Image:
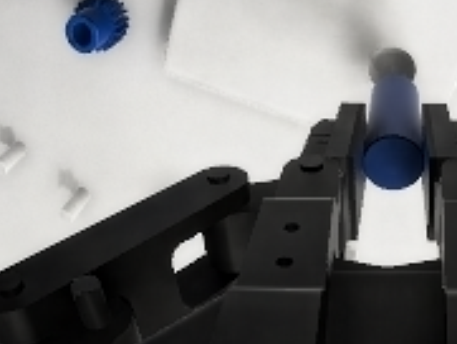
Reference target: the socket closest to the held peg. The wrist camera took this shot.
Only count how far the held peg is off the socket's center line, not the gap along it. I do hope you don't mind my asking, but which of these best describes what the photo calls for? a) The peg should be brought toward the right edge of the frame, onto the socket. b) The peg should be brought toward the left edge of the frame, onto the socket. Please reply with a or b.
b
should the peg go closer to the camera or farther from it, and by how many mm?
closer to the camera, 4.3 mm
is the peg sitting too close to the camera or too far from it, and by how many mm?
too far from the camera, 4.3 mm
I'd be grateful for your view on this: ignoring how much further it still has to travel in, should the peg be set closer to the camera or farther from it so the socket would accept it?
closer
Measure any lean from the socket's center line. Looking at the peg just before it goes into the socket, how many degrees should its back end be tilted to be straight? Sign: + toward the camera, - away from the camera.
-5°
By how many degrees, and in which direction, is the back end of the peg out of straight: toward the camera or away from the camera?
5°, toward the camera
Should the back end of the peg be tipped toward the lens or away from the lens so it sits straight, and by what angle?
Away from the lens, 5°
